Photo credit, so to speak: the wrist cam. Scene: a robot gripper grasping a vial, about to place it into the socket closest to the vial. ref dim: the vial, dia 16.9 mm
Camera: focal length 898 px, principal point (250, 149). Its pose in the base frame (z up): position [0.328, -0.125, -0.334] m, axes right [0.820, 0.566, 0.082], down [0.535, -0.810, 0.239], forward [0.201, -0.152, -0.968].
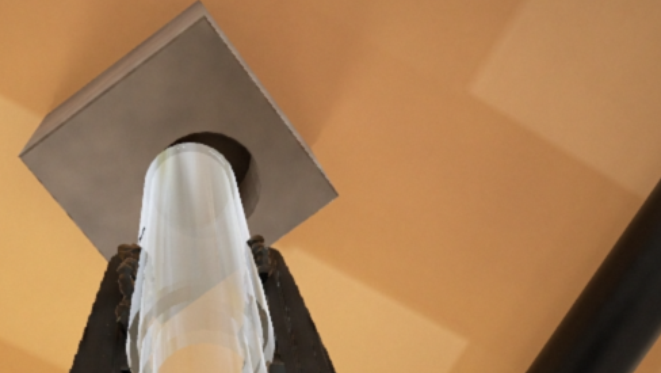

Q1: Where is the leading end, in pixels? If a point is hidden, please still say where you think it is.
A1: (190, 185)
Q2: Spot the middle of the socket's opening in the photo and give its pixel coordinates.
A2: (205, 185)
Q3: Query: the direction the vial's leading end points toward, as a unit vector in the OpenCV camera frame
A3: [-0.08, -0.23, 0.97]
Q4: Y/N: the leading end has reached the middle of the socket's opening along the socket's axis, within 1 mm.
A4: Yes
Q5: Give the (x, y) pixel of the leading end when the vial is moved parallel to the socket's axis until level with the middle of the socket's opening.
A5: (190, 185)
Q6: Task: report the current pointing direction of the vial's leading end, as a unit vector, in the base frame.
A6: [0.00, 0.00, -1.00]
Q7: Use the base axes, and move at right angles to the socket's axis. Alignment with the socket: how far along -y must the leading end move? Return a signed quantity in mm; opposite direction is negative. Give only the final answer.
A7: -1.5
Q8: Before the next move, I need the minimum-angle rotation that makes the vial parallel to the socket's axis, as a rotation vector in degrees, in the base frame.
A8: [0, 0, 0]
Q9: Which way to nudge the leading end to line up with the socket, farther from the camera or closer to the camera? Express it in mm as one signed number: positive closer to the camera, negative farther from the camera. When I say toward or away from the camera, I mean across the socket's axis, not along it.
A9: -0.5
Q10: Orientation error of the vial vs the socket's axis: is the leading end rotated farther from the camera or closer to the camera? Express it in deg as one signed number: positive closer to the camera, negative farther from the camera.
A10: 0
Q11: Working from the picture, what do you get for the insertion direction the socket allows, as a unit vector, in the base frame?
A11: [0.00, 0.00, -1.00]
